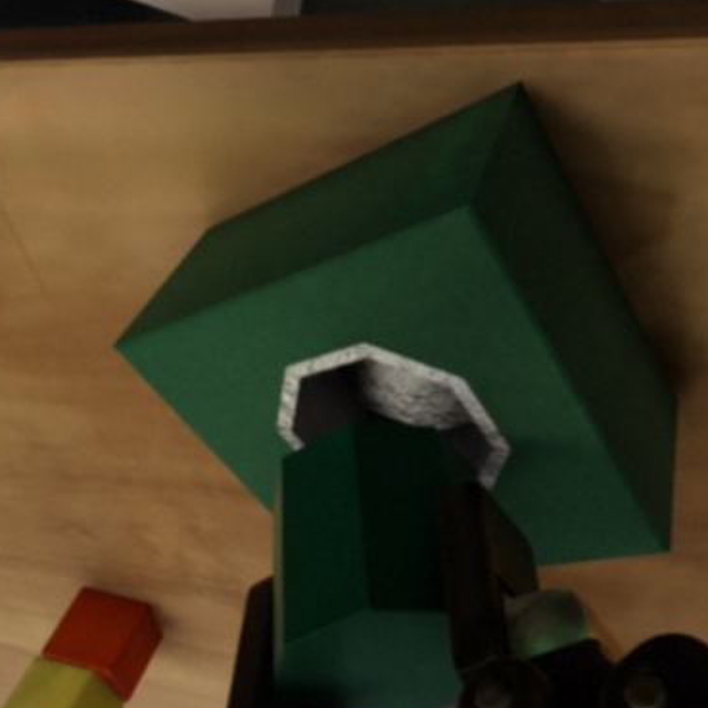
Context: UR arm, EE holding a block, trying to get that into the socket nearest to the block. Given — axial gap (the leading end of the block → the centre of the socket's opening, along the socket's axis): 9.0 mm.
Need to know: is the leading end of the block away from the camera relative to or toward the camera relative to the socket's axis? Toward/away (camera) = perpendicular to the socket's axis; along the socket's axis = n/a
Away
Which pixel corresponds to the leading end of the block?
(373, 488)
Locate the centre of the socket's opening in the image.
(387, 438)
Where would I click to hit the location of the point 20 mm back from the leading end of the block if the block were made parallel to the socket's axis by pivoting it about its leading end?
(340, 573)
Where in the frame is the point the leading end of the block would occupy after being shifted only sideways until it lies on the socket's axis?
(374, 472)
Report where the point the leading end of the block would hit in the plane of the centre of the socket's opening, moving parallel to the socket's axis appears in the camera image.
(386, 454)
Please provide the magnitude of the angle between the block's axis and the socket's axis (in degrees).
22.2
